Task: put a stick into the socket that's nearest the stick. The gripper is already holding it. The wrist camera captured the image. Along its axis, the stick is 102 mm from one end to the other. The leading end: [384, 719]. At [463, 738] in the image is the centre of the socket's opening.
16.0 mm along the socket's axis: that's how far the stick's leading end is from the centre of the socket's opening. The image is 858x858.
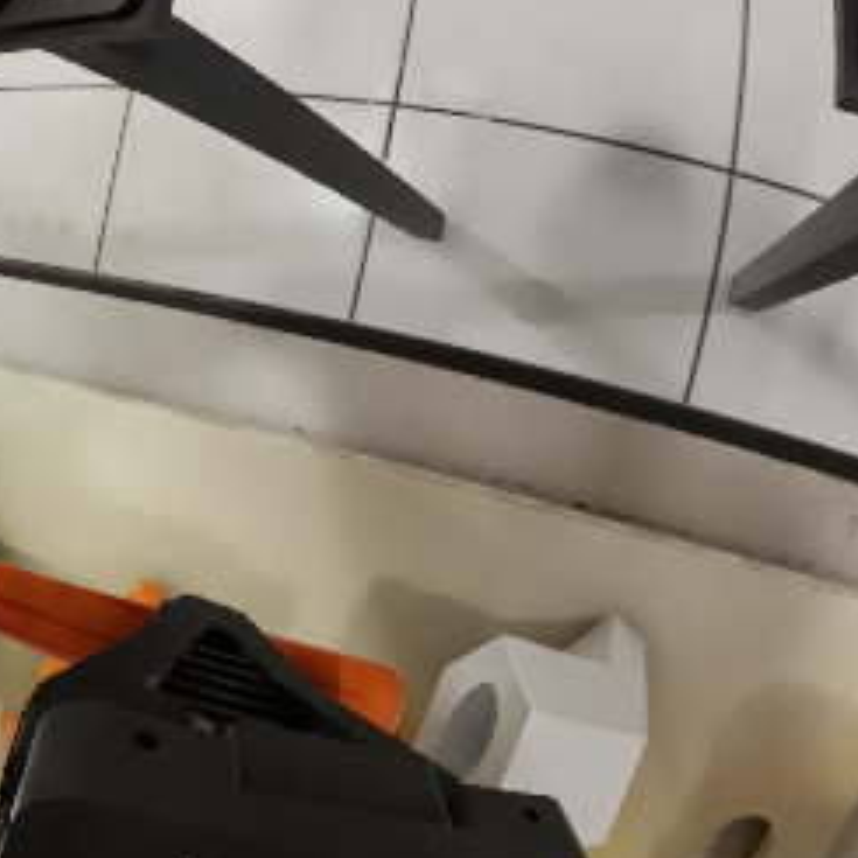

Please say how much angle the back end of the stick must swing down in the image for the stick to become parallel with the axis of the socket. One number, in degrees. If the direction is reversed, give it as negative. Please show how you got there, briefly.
Leading end at [384, 719]
50 mm back along its center line: [191, 664]
If it were straight, that would be at [191, 662]
The difference has a component of 2.1 px down in the image
At about 4.31 px/mm, that's 2.1 / 4.31 = 0.5 mm
Its back end leans asin(0.5 / 50) = 1° that way, so its leading end points up in the image
Answer: -1
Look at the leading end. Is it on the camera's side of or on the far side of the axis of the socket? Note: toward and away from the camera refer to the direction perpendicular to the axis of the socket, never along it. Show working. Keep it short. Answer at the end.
Leading end at [384, 719], socket at [463, 738]
Gap along the axis ≈ 16.0 mm
Pushed straight in, it lands at [439, 733]
Its miss has a component of 24.5 px away from the camera
Scale that way ≈ 1.96 px/mm
Offset = 24.5 / 1.96 = 12.5 mm
Answer: Far side
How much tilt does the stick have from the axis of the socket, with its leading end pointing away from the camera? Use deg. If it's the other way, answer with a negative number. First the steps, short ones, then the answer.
If it were straight, the stick would be seen about 66° from end-on
It's seen about 64° from end-on
Its back end leans 66 - 64 = 2° towards the camera, so its leading end points away from the camera
Answer: 2
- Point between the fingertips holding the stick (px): [190, 647]
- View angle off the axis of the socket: 60°
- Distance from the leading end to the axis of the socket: 12.5 mm
